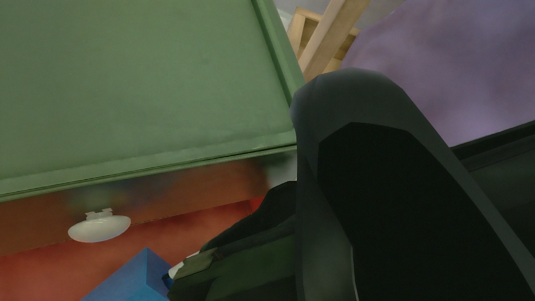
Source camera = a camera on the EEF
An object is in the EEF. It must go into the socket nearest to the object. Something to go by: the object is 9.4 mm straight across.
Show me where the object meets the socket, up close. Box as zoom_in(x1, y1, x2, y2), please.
zoom_in(100, 201, 200, 301)
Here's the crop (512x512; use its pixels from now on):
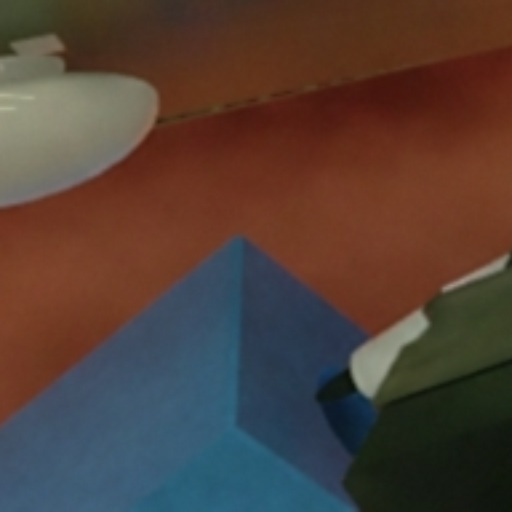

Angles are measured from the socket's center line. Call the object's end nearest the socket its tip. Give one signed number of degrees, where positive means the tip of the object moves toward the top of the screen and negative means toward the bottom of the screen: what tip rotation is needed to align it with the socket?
-12

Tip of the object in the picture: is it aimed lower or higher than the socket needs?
higher

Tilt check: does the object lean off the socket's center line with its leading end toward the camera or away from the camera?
Away

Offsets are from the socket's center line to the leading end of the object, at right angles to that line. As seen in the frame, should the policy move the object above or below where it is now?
Below

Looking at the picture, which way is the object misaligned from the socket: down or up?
Up

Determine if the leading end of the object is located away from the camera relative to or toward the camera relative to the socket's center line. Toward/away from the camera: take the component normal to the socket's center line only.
Toward

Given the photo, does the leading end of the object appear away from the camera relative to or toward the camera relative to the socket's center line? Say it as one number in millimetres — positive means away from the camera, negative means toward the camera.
-9.3
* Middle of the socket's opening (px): (361, 420)
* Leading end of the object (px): (318, 398)
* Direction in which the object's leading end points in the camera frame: [-0.88, 0.46, 0.07]
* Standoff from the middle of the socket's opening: 2.2 mm
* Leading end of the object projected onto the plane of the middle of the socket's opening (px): (298, 414)
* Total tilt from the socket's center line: 13°
